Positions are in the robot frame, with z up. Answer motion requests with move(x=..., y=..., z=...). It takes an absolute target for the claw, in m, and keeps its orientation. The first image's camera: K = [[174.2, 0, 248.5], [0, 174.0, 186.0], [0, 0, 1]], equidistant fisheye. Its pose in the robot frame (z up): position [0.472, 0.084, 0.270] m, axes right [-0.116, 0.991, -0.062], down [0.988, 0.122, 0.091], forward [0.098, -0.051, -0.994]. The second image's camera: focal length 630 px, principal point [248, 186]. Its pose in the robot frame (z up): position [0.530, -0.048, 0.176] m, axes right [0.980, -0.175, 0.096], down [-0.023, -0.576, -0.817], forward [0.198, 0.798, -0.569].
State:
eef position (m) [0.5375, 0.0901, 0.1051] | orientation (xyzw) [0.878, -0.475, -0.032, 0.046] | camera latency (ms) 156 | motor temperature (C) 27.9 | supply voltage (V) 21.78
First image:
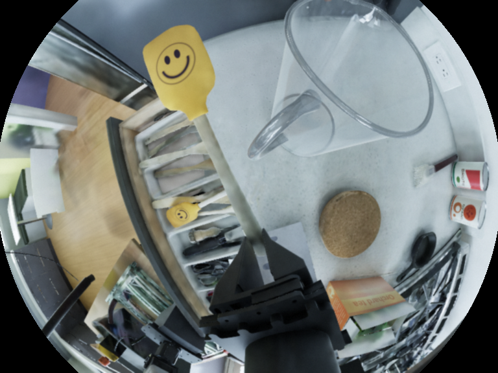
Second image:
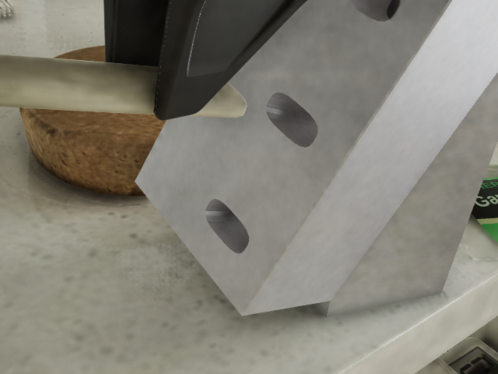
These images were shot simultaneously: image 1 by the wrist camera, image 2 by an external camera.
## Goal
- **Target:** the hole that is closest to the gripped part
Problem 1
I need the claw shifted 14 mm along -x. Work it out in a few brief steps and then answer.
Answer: Now at [0.5375, 0.0901, 0.1051]
Move by [-0.0140, 0.0000, 0.0000]
x: 0.5375 - 0.0140 = 0.5235
y: 0.0901 + 0.0000 = 0.0901
z: 0.1051 + 0.0000 = 0.1051
=> move(x=0.5235, y=0.0901, z=0.1051)
